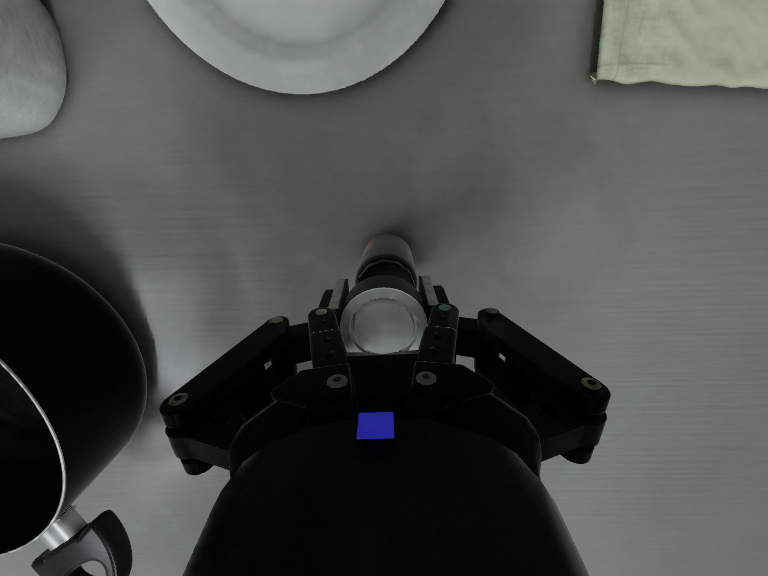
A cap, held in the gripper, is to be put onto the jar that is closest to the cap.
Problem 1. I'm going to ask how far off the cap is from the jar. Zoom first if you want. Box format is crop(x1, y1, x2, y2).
crop(300, 200, 460, 360)
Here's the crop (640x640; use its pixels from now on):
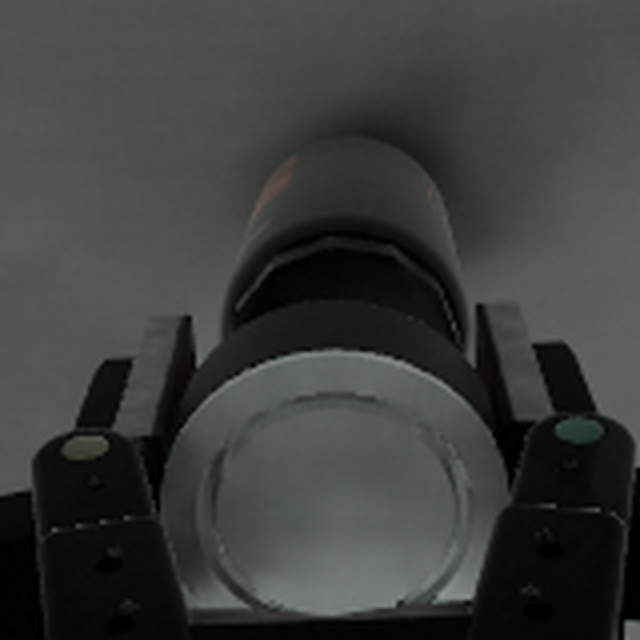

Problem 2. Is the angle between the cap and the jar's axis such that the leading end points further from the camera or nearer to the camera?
nearer

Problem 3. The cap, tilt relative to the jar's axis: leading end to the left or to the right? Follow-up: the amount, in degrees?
1° left

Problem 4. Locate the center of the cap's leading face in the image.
[336, 448]

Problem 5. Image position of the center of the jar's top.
[343, 360]

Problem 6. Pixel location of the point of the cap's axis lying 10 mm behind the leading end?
[335, 488]

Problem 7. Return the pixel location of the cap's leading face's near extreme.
[344, 298]

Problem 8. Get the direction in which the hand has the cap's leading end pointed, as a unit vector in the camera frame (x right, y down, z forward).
[0.01, -0.41, 0.91]

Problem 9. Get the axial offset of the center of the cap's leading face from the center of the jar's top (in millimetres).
34

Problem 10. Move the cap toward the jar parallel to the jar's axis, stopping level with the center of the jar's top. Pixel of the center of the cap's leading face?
[340, 361]
